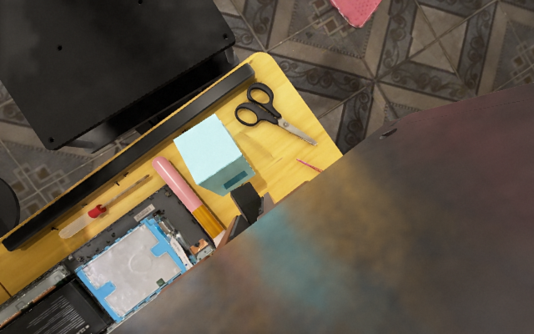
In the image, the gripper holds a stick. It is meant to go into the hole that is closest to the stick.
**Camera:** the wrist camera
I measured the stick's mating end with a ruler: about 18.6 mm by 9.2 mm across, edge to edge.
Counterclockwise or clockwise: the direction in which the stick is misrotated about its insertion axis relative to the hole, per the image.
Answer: clockwise
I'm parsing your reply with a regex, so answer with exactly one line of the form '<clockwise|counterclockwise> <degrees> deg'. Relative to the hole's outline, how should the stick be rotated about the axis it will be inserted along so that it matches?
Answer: counterclockwise 21 deg
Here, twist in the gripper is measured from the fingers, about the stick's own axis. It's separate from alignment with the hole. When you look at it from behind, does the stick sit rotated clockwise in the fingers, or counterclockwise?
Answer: clockwise
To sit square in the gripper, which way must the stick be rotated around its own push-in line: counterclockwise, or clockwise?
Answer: It must be rotated counterclockwise, by 27 degrees.
